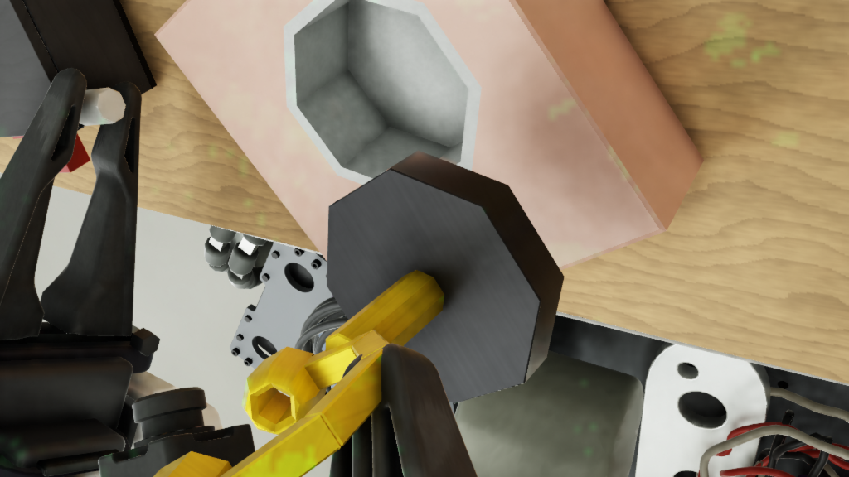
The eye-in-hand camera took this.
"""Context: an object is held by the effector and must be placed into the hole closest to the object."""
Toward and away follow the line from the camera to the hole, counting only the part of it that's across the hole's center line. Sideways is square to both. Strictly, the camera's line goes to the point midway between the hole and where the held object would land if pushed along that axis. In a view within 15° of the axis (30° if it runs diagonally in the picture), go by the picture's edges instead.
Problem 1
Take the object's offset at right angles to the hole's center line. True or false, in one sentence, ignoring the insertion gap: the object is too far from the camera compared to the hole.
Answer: False, it is not too far from the camera.
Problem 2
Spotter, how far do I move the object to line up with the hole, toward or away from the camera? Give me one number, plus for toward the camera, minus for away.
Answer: -17.7 mm
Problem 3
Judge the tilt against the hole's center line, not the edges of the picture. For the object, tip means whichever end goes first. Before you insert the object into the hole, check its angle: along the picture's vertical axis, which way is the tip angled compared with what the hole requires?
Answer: Down
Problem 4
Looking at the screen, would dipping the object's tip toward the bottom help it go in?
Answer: No
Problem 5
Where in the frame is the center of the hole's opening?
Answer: [376, 97]
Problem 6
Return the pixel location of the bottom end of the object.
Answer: [451, 268]
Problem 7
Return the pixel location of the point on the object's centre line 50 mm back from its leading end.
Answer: [278, 415]
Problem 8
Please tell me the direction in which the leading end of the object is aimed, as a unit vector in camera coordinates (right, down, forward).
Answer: [0.55, -0.42, 0.72]
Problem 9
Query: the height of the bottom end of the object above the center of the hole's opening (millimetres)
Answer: 40.0 mm
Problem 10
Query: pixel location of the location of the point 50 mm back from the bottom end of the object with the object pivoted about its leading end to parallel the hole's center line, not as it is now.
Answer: [304, 447]
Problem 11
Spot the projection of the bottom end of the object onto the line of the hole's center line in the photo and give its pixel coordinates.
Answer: [277, 176]
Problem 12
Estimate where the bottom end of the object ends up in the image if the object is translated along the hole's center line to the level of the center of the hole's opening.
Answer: [530, 173]
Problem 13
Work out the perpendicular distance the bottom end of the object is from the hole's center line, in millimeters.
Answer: 41.6 mm
